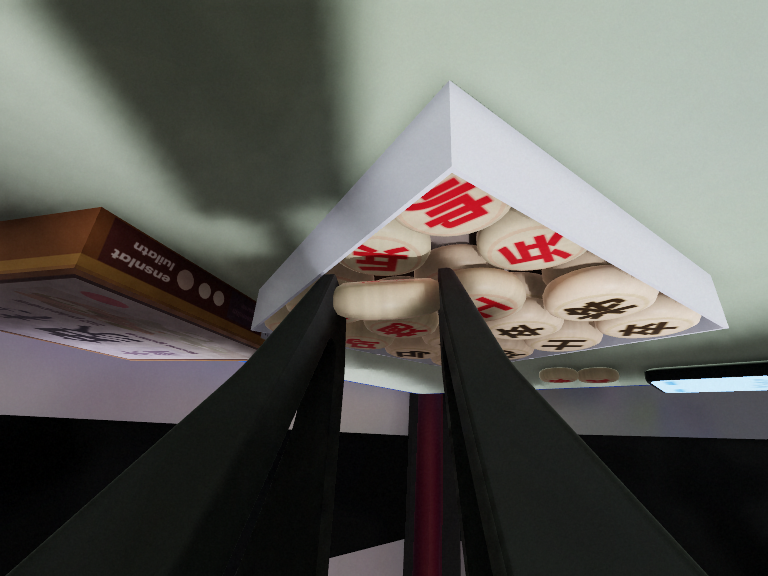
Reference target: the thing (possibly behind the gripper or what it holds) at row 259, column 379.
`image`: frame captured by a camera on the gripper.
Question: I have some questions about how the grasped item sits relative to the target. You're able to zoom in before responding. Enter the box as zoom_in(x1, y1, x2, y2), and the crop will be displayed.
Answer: zoom_in(280, 170, 480, 370)
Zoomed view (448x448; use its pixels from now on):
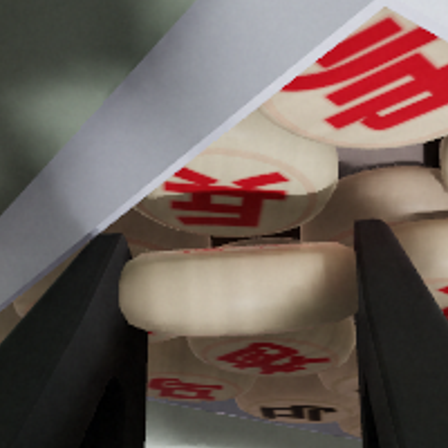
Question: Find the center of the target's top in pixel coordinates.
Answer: (222, 199)
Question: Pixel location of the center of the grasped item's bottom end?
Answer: (239, 247)
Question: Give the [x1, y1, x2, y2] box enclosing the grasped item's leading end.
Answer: [122, 241, 357, 255]
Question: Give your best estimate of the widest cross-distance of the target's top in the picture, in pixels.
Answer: 213
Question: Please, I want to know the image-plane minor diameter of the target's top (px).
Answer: 99
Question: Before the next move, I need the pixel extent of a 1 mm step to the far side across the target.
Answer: 4.0
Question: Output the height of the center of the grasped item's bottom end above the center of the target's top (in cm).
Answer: 0.81
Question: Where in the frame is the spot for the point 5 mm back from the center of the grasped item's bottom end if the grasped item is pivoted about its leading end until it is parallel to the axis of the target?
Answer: (237, 291)
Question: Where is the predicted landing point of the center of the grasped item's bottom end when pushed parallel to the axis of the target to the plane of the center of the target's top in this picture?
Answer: (243, 181)
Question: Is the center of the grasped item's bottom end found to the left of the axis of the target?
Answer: no
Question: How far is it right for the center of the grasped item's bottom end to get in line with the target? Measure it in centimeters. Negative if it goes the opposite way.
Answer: -0.22
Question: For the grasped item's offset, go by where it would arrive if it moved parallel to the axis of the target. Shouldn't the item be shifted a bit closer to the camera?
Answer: No
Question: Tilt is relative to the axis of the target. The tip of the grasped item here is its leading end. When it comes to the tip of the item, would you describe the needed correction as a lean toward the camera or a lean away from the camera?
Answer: Away
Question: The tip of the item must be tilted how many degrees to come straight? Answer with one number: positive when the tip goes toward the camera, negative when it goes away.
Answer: -25.0°
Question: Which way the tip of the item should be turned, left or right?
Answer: It should be turned to the right.
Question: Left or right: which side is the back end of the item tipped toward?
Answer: Right
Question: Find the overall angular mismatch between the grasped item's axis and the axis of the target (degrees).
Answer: 25.8
